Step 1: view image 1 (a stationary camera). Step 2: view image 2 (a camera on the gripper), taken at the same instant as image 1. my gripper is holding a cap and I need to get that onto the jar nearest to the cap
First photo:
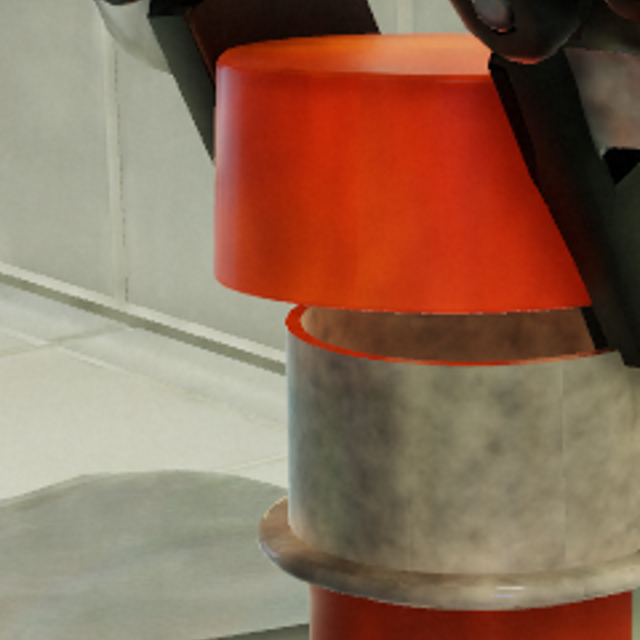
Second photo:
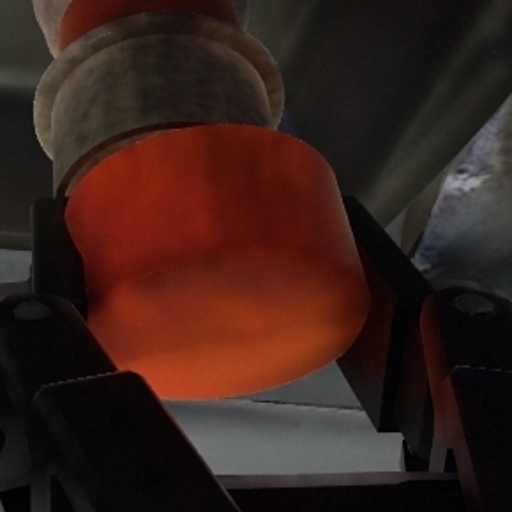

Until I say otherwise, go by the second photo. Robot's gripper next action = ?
Tilt the cap's rear end 6° to the near side, pivoting on its leading end. Move the cap 4.3 mm left and 1.7 mm to the far side. Then push it straight on.
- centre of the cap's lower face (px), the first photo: [433, 279]
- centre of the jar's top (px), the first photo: [479, 314]
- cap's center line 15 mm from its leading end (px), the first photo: [437, 128]
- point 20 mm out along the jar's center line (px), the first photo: [476, 115]
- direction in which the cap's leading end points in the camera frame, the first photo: [0.01, 0.97, 0.23]
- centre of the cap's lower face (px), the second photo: [199, 211]
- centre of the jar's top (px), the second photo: [171, 206]
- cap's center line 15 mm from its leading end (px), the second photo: [214, 292]
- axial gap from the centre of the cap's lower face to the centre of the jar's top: 3.4 mm
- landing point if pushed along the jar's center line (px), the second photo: [196, 195]
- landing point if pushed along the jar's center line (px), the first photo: [433, 313]
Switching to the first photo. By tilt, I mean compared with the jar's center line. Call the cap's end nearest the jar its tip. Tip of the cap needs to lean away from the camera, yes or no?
Yes
